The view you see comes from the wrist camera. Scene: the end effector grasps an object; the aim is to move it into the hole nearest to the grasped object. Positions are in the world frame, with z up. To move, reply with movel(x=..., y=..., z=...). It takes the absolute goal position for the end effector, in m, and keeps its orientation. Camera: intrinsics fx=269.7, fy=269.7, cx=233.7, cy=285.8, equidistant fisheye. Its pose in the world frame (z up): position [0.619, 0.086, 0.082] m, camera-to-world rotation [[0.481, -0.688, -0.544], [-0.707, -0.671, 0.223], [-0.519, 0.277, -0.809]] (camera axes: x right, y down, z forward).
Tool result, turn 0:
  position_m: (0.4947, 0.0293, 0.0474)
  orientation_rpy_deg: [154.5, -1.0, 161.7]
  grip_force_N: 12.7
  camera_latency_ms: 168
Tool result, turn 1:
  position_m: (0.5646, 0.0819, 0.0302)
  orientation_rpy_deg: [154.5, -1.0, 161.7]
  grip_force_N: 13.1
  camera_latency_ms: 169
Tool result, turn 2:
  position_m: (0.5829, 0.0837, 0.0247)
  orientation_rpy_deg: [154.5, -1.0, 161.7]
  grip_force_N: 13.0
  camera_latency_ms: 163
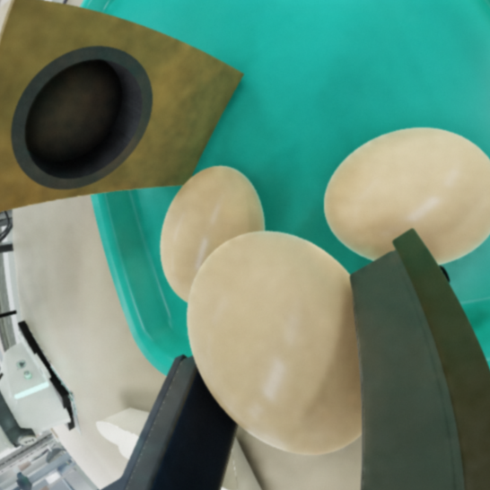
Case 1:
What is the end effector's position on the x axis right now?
0.5829 m
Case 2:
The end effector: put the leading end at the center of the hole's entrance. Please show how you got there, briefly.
Now at (0.5829, 0.0837, 0.0247)
Move by (0.0051, 0.0608, 0.0074)
x: 0.5829 + 0.0051 = 0.5880
y: 0.0837 + 0.0608 = 0.1445
z: 0.0247 + 0.0074 = 0.0321
Answer: movel(x=0.5880, y=0.1445, z=0.0321)
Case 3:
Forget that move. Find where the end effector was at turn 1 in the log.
(0.5646, 0.0819, 0.0302)
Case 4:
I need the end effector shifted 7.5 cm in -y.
movel(x=0.5829, y=0.0087, z=0.0247)
